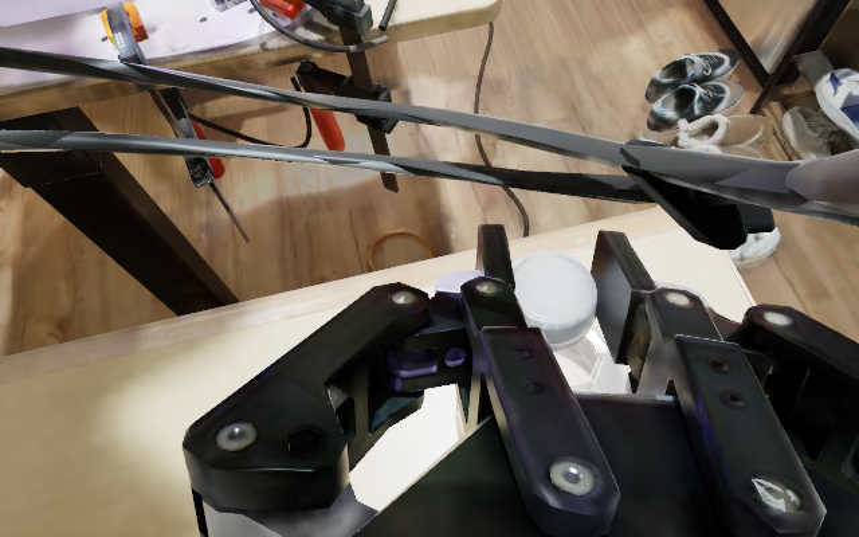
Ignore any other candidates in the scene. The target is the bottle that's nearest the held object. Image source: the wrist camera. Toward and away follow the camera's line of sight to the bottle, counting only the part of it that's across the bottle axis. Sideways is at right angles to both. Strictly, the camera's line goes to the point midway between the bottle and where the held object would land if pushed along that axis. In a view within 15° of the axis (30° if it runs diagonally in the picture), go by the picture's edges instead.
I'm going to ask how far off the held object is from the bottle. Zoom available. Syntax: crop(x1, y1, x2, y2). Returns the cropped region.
crop(410, 170, 650, 410)
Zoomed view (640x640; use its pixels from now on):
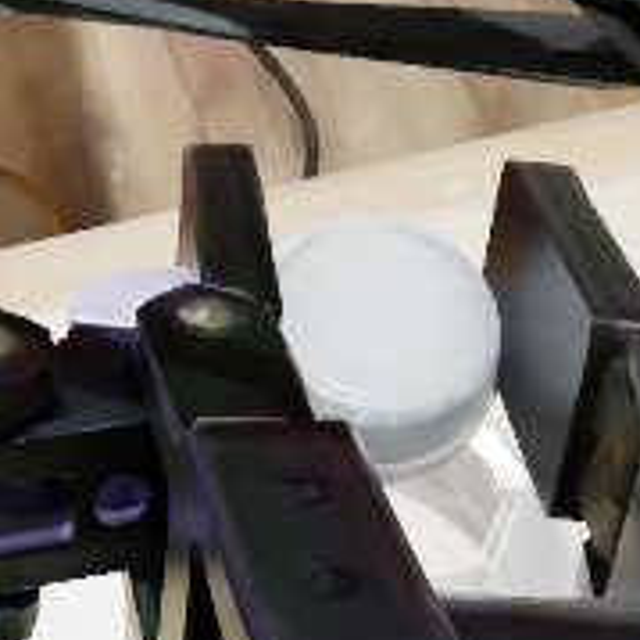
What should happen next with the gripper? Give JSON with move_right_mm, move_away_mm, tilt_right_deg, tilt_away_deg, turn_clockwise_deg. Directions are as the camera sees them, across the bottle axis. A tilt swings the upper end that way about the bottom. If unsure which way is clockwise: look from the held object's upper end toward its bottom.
{"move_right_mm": 9.1, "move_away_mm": -9.9, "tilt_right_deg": -1, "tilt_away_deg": -8, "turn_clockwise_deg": 0}
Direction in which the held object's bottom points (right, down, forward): [-0.01, 0.56, 0.83]
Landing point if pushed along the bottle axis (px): (353, 380)
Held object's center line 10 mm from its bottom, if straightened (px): (368, 327)
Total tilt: 7.8 deg
